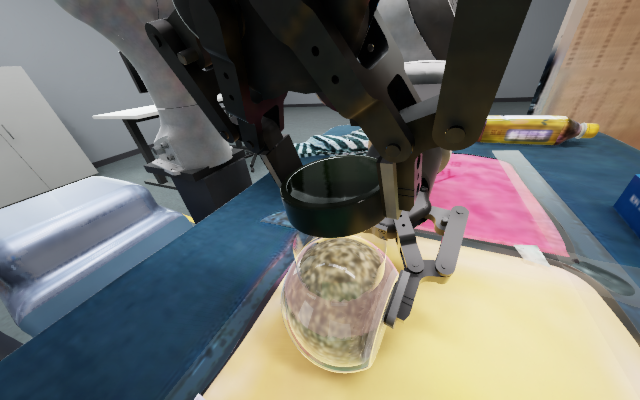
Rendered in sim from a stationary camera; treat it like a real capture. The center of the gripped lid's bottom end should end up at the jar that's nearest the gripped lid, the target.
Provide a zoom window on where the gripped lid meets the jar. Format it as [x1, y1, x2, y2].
[280, 130, 440, 290]
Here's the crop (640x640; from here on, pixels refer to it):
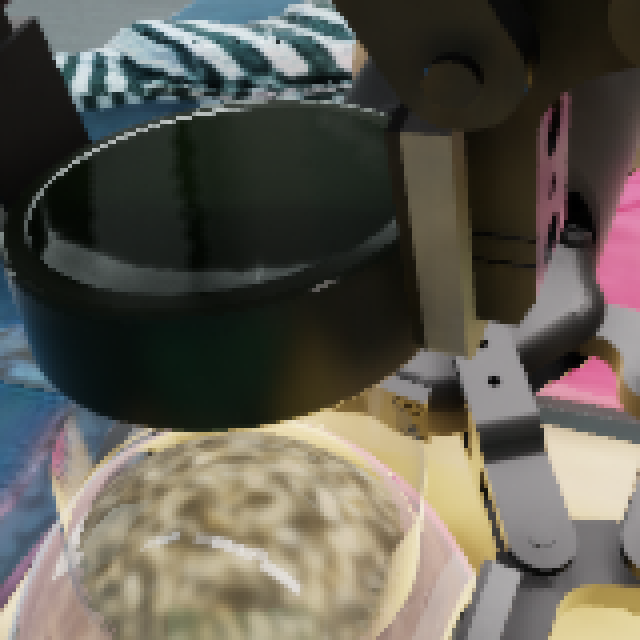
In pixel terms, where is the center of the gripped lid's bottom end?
[231, 288]
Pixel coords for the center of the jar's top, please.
[237, 493]
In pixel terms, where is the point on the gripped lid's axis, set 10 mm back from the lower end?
[222, 233]
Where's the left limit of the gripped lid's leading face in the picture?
[32, 314]
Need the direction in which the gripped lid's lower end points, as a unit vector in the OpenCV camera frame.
[0.19, 0.83, 0.53]
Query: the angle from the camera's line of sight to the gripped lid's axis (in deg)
56
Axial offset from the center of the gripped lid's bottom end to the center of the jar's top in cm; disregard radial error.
3.5 cm
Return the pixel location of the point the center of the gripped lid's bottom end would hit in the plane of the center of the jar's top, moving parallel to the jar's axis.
[239, 451]
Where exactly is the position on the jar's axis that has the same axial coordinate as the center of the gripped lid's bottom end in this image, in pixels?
[228, 325]
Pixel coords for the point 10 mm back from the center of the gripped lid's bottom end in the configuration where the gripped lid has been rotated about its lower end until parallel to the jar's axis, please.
[228, 232]
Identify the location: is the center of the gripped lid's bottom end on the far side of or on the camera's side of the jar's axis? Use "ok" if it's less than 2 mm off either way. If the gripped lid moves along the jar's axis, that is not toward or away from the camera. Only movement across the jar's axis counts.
Far side
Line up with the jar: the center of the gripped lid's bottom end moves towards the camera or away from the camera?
Towards
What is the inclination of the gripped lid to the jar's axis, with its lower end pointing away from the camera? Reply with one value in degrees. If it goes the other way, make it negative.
0
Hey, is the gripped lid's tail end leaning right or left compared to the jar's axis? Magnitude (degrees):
6° left
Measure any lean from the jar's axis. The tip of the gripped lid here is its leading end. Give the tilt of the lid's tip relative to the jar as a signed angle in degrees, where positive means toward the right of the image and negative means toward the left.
+6°
